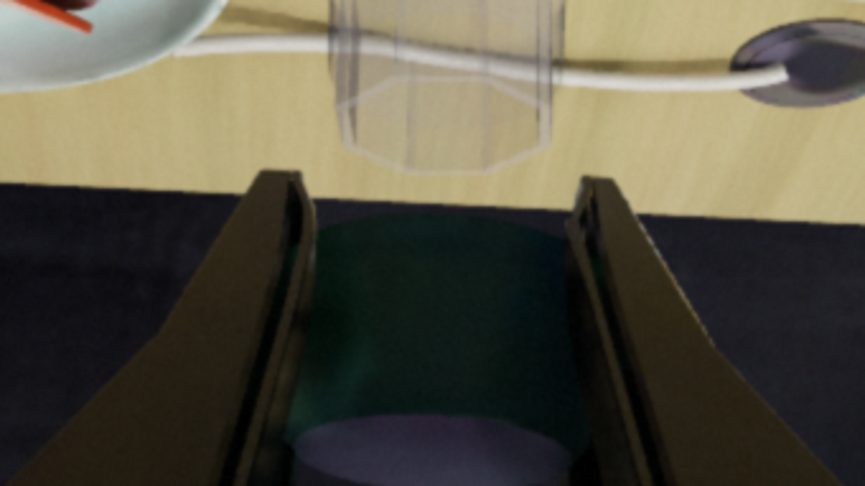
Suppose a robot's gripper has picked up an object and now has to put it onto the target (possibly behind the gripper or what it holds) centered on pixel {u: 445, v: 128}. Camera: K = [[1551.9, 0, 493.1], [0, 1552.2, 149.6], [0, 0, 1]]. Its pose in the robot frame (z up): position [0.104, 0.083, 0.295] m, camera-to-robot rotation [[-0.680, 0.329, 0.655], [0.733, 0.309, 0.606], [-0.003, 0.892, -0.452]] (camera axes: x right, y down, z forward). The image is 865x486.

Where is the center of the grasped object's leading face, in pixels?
(442, 277)
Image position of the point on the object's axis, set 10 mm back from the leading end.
(437, 371)
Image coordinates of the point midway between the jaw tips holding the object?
(443, 233)
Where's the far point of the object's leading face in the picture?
(441, 331)
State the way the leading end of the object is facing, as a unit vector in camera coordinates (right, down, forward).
[0.04, -0.89, 0.45]
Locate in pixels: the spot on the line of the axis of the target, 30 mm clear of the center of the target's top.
(440, 392)
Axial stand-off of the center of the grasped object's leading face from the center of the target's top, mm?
19 mm
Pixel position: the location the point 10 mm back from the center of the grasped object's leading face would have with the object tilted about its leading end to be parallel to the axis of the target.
(441, 371)
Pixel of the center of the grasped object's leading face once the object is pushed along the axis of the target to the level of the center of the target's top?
(446, 115)
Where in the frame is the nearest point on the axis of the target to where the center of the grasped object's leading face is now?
(442, 288)
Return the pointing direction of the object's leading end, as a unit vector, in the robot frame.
[-0.02, 0.03, -1.00]
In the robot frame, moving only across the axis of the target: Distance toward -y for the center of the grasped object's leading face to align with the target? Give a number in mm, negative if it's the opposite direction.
-2
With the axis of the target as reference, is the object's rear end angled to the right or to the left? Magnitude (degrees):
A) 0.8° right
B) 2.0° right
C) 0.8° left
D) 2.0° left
D
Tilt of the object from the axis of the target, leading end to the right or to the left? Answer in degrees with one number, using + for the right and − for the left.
2.0
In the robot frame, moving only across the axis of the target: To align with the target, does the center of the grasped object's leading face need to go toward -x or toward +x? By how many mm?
2 mm +x
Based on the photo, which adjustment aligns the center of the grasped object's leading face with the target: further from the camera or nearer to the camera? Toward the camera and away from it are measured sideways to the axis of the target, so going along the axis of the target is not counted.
Further
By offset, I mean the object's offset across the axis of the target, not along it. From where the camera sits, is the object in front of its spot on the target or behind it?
in front
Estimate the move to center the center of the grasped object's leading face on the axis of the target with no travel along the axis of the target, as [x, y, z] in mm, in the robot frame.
[2.2, 1.9, 0.0]
